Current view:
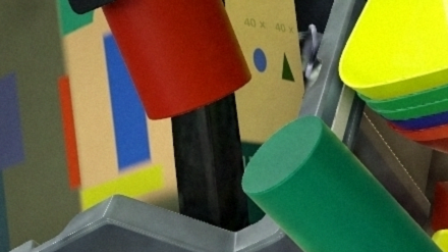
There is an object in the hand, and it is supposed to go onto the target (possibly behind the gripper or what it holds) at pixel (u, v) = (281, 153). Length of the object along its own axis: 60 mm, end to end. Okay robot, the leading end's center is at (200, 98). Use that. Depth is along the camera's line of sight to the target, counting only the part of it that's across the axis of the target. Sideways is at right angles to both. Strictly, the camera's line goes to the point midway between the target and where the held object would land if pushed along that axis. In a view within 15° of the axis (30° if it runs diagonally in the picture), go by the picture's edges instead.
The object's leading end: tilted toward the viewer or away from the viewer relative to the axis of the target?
toward
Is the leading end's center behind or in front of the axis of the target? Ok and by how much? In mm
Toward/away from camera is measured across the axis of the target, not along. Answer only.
in front, 4 mm
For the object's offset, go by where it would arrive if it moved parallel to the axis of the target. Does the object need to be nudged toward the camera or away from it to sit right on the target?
Away from it
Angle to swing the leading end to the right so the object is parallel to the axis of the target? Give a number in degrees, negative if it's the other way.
+22
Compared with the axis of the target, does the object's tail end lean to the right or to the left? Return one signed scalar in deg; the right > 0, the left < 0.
+22
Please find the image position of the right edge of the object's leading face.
(251, 76)
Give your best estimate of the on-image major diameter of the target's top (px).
105 px
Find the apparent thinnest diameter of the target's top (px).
42 px
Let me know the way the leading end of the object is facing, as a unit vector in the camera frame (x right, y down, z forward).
[0.35, 0.90, 0.25]
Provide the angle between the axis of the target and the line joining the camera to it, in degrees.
66 degrees
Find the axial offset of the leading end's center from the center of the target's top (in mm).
29 mm
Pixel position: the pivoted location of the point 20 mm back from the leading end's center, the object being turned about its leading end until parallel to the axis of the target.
(148, 44)
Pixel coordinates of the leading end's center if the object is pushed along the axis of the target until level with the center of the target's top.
(272, 171)
